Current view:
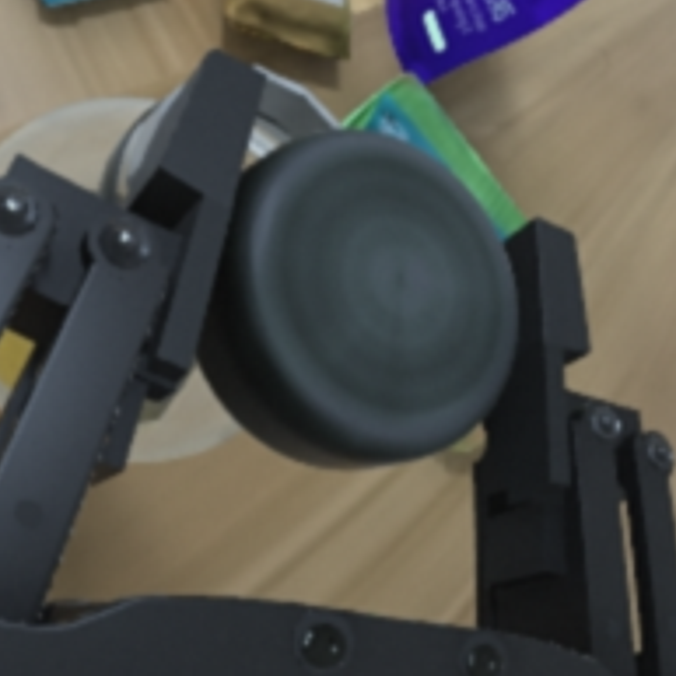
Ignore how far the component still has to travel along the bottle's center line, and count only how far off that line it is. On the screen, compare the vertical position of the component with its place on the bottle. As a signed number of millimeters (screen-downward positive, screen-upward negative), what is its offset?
+20 mm
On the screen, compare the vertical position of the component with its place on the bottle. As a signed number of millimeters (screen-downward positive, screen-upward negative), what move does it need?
-20 mm
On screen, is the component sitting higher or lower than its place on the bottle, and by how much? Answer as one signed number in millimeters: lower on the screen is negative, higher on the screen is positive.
-20 mm
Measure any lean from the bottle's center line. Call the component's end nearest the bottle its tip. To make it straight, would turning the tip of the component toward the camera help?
Yes
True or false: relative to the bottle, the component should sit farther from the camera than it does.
True
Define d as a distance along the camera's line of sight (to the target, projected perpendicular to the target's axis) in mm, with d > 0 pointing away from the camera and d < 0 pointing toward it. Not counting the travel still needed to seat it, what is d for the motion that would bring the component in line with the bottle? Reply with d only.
8
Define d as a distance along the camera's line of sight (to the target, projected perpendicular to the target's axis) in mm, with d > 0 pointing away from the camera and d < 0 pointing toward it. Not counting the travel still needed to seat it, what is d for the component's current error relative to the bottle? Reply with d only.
-8
